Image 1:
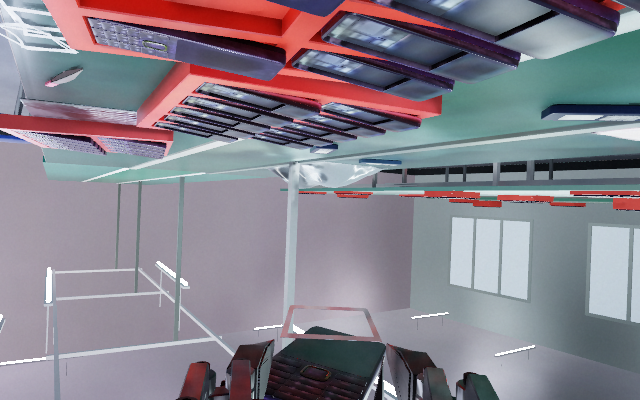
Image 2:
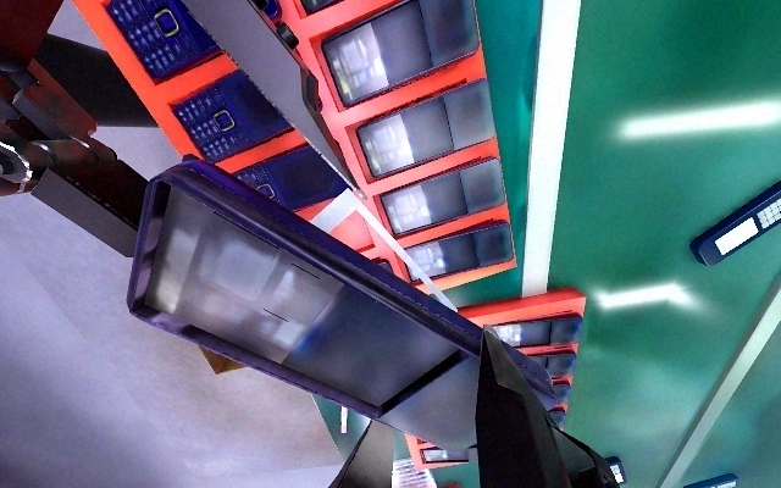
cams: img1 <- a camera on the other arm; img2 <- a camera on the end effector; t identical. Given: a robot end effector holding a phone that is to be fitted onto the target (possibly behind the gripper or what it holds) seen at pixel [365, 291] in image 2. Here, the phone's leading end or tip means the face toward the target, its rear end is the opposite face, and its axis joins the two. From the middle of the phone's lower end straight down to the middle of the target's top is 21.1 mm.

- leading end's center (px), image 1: [327, 358]
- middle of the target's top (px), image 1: [329, 320]
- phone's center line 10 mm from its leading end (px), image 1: [324, 376]
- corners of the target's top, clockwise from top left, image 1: [289, 304], [367, 307], [382, 342], [279, 338]
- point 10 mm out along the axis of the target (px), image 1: [328, 338]
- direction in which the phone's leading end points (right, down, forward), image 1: [0.18, -0.98, 0.00]
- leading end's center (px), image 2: [362, 328]
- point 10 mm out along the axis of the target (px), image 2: [364, 307]
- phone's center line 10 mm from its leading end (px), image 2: [356, 354]
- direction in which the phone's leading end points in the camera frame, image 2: [0.06, -0.50, 0.87]
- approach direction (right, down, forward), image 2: [-0.05, -0.41, 0.91]
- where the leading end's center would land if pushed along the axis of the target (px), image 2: [364, 292]
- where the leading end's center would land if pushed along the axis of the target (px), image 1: [329, 320]
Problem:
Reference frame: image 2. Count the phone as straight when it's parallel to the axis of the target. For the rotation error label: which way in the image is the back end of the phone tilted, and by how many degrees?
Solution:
Left, 6°
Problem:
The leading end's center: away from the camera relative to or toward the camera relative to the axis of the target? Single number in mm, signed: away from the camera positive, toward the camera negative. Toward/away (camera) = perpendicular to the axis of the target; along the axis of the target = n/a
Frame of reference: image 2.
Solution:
0.2
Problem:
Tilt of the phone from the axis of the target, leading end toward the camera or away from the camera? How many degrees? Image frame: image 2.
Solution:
6° toward
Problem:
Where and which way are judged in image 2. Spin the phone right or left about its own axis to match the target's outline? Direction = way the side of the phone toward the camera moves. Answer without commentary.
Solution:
right
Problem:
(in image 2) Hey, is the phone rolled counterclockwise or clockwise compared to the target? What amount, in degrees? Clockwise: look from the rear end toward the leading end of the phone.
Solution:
15° counterclockwise
